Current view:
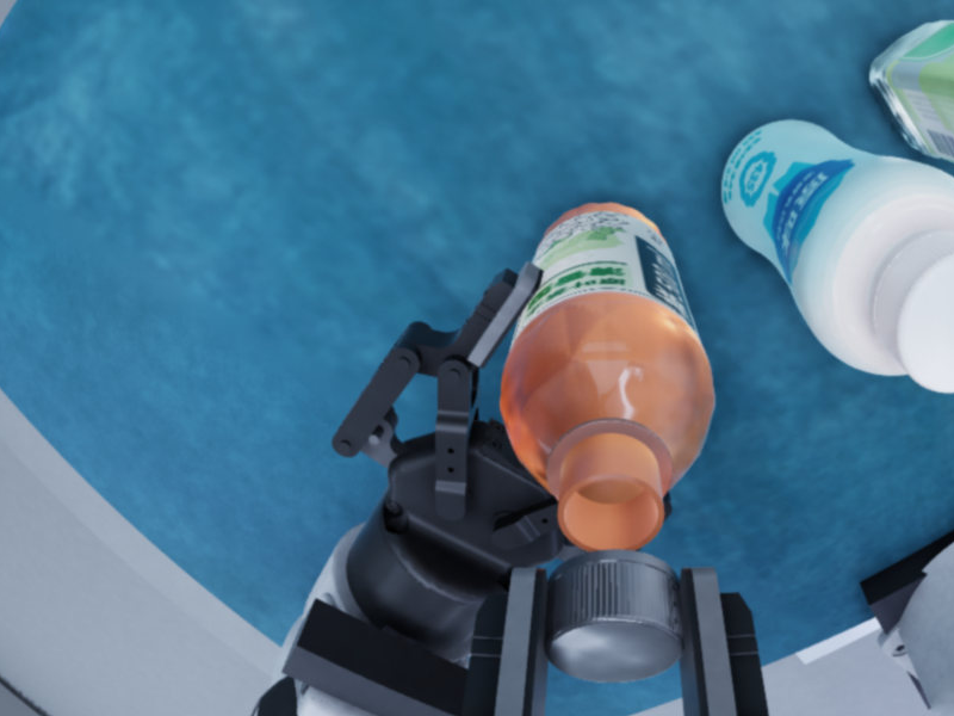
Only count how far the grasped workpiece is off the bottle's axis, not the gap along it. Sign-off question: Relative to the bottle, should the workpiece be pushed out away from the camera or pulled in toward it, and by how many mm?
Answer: In toward the camera, 9.3 mm
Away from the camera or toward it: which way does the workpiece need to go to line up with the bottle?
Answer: toward
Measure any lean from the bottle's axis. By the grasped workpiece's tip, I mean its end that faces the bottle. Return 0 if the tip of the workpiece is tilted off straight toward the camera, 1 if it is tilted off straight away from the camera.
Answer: 0
